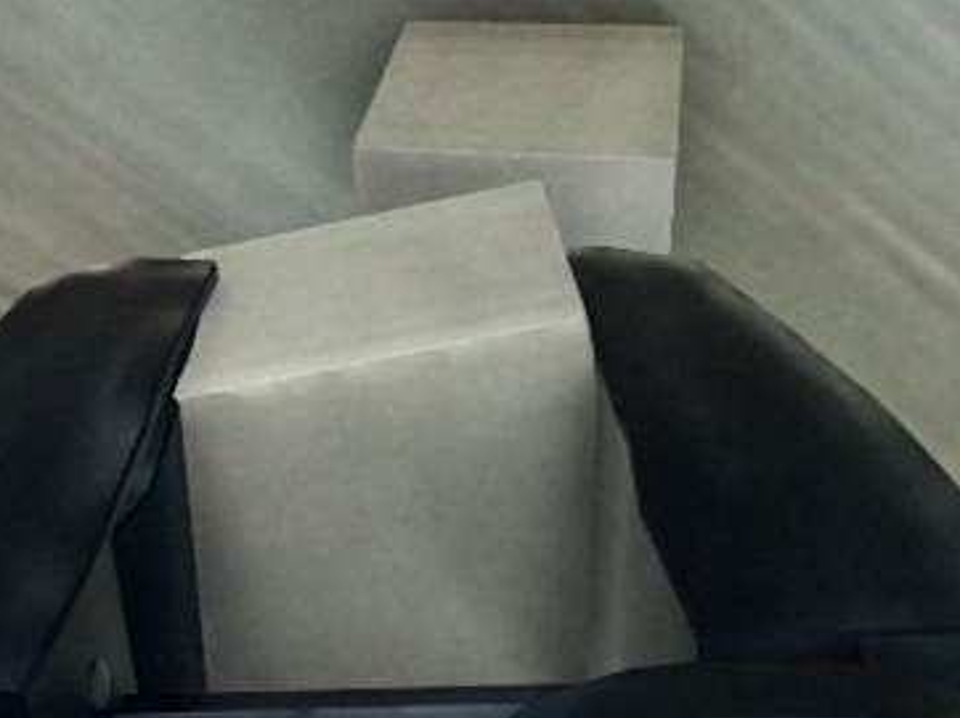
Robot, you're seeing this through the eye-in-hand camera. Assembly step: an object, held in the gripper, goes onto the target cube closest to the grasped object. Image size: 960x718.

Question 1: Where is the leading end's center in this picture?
[396, 380]
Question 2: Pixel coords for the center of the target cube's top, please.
[509, 290]
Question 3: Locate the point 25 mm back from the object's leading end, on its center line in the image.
[397, 540]
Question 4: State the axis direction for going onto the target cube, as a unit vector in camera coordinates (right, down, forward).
[0.20, -0.61, 0.77]
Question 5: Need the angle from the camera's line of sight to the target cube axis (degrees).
34 degrees
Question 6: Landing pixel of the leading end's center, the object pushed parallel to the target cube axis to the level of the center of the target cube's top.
[435, 250]
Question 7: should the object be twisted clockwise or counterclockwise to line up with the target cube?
clockwise
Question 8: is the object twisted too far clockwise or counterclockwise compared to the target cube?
counterclockwise
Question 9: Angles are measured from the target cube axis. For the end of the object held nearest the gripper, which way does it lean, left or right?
right
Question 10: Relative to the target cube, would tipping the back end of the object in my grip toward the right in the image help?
No
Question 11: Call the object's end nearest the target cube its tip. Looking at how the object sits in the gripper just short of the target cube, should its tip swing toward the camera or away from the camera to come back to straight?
Its tip should swing 15° toward the camera.
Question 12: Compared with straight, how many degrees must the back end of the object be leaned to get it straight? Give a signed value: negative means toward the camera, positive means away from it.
+15°
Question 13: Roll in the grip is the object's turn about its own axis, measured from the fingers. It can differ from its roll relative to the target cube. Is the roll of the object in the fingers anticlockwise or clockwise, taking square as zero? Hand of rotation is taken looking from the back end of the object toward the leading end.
Anticlockwise
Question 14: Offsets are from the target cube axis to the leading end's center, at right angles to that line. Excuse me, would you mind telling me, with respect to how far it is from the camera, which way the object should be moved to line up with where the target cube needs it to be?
Farther from the camera
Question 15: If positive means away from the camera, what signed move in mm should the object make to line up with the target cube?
+2 mm
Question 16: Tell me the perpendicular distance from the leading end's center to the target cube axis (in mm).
8 mm
